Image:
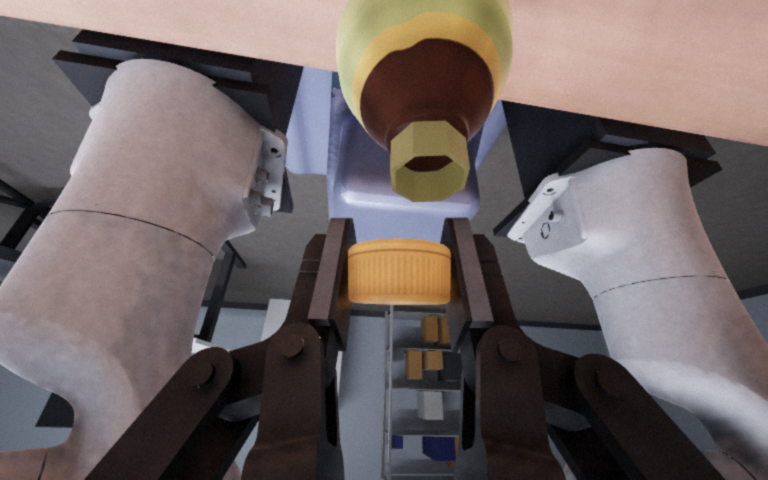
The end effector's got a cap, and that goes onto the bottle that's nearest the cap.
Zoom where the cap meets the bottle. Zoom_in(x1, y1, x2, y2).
zoom_in(250, 110, 500, 360)
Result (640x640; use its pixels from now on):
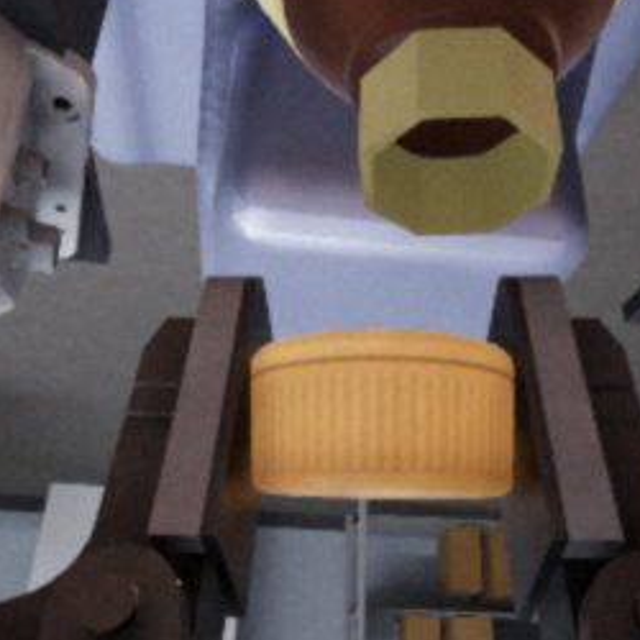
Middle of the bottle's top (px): (456, 179)
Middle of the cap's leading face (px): (380, 358)
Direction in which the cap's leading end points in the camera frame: [0.02, -0.97, 0.25]
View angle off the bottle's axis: 51 deg
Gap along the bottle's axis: 22 mm
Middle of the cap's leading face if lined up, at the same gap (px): (464, 331)
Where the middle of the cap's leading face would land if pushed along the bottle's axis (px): (381, 214)
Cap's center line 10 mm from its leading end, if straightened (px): (380, 436)
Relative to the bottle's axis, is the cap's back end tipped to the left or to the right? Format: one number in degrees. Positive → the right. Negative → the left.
-1
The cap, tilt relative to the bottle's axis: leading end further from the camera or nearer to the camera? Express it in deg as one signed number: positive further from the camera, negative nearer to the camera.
-13
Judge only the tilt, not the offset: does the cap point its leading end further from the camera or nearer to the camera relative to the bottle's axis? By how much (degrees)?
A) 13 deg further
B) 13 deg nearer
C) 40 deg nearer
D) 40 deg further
B
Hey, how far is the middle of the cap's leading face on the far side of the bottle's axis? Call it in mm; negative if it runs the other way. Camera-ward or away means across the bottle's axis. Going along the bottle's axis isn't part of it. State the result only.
7
